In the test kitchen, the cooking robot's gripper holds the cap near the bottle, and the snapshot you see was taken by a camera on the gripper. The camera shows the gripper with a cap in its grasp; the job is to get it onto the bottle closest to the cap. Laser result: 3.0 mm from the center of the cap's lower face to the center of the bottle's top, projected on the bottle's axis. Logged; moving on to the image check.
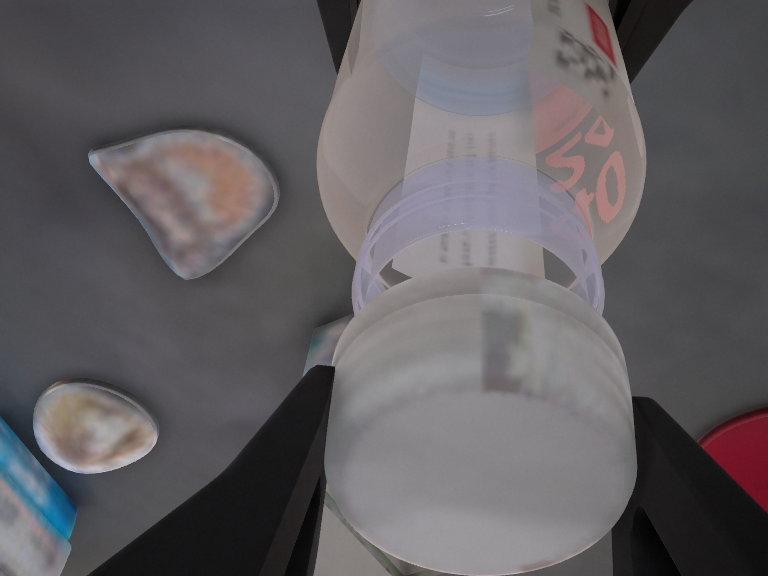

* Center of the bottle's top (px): (475, 326)
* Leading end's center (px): (476, 379)
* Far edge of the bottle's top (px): (474, 414)
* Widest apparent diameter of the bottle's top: 247 px
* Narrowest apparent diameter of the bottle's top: 190 px
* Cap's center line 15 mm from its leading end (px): (477, 457)
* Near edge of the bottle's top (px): (477, 222)
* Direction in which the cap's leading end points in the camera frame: [0.07, -0.60, 0.79]
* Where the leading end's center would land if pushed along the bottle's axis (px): (477, 365)
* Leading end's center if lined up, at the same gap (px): (475, 340)

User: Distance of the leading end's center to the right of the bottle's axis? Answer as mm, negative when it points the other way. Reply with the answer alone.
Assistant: 0

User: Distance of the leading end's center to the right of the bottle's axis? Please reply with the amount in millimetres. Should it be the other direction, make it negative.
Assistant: 0

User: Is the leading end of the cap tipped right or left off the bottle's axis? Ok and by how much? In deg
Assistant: 1 degree left

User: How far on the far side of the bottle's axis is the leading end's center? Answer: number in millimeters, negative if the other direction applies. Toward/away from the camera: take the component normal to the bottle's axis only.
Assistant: 7

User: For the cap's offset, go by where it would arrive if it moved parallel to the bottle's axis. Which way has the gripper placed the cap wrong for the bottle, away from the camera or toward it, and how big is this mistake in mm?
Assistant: Away from the camera, 7 mm.
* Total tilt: 1 degree
